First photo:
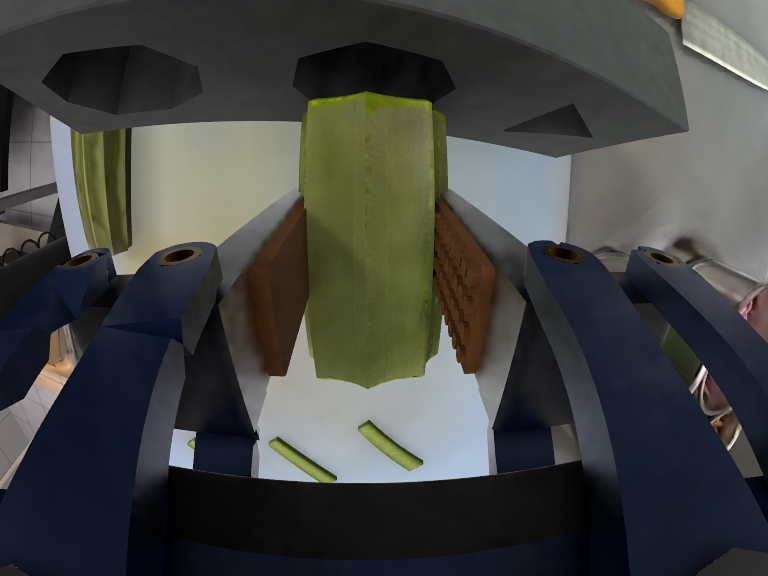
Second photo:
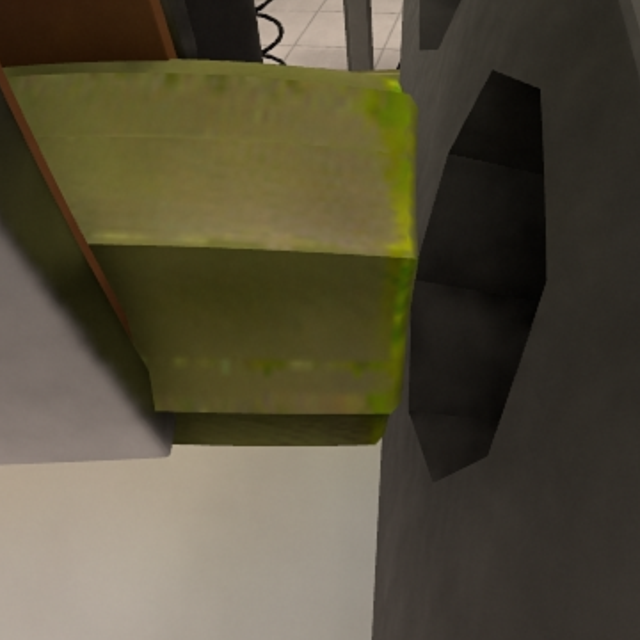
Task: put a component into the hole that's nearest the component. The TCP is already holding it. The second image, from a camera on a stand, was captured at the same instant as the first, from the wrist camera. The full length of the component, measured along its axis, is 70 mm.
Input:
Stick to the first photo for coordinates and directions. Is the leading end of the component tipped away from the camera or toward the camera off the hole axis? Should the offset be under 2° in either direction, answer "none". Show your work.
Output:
Leading end at [370, 110]
50 mm back along its center line: [370, 292]
If it were straight, that would be at [369, 297]
The difference has a component of 3.6 px away from the camera
At about 0.53 px/mm, that's 3.6 / 0.53 = 6.8 mm
Its rear end leans asin(6.8 / 50) = 8° that way, so its leading end points toward the camera
Answer: toward
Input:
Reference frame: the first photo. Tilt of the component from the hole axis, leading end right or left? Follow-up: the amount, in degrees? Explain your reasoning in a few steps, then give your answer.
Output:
Leading end at [370, 110]
50 mm back along its center line: [370, 292]
If it were straight, that would be at [369, 297]
The difference has a component of 0.4 px right
At about 3.72 px/mm, that's 0.4 / 3.72 = 0.1 mm
Its rear end leans asin(0.1 / 50) = 0° that way
Answer: 0°
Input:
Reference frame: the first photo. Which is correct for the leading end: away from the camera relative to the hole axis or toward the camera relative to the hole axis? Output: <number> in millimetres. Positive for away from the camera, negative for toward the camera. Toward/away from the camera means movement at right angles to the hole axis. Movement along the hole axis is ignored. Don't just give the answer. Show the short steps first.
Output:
The first photo: leading end at [370, 110], hole at [370, 84]
The second photo: leading end at [394, 258], hole at [462, 271]
Let g be the gap along the axis, d the offset away from the first photo's camera, and s the offset to the right in the first photo
s ≈ 0.0 mm
In the first photo it looks 7.0 mm out along the axis: 0.9 g + 0.43 d = 7.0
In the second photo it looks 0.0 mm across the axis (down is positive): 0.74 d + 0.67 s = 0.0
Solving: g = 7.8 mm, d = 0.0 mm
Answer: 0.0
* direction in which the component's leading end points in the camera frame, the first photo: [0.01, -0.97, -0.26]
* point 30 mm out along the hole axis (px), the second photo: [186, 227]
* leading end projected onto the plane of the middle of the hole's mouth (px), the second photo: [462, 270]
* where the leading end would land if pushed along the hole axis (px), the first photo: [370, 84]
